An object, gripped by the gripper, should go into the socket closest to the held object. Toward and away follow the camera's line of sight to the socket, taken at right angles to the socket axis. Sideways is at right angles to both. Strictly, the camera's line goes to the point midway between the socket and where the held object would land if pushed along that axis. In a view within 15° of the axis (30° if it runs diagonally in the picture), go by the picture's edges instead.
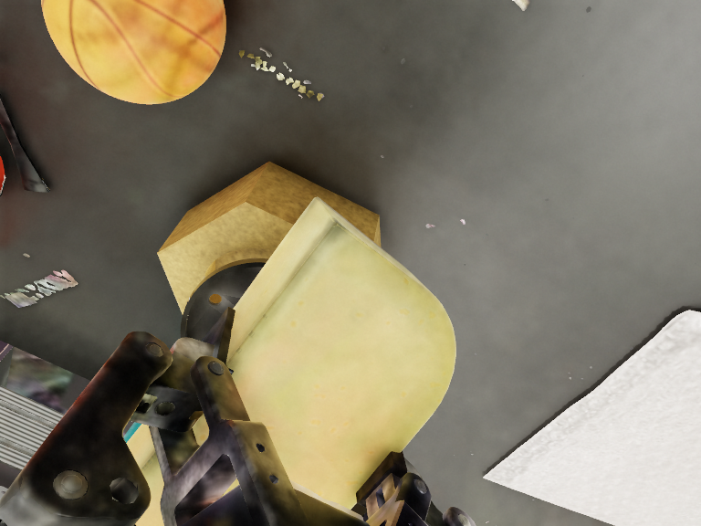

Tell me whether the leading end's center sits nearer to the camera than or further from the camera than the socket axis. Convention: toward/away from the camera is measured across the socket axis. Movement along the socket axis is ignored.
Nearer

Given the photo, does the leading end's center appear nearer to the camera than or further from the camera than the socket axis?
Nearer

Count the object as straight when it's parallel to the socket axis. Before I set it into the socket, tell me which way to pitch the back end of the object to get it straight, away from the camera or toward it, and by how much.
Away from the camera by 27°

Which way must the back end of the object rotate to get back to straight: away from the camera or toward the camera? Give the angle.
Away from the camera, 27°

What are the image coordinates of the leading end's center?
(258, 326)

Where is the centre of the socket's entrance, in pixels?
(270, 304)

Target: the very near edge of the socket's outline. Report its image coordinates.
(290, 255)

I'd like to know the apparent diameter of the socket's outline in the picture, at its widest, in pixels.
142

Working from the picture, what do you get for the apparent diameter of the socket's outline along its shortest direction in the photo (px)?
96

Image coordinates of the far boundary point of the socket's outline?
(254, 344)

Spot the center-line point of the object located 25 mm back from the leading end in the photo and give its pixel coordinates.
(258, 351)

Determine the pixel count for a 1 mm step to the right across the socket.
2.0

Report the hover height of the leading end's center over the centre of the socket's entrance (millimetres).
18.7

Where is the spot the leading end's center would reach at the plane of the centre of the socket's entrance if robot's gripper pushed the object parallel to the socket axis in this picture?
(269, 299)

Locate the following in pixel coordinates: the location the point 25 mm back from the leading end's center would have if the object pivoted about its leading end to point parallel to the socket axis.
(241, 368)
